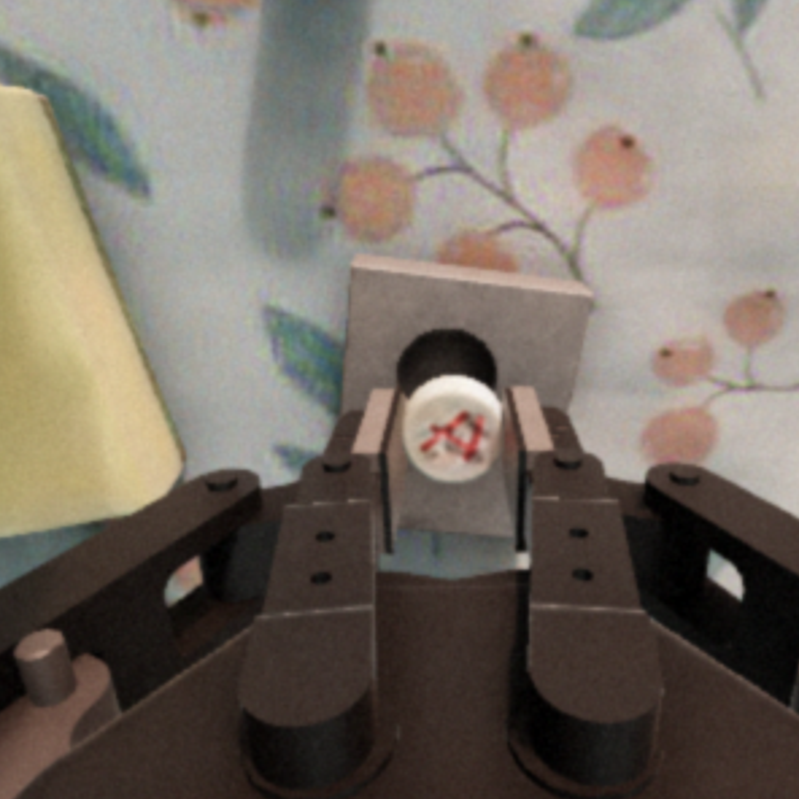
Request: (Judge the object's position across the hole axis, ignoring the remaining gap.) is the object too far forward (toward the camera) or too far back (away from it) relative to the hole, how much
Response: too far back, 6.4 mm

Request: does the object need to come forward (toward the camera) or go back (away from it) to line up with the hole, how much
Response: forward, 6.4 mm

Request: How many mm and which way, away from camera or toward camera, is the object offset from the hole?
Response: 6.4 mm away from the camera.
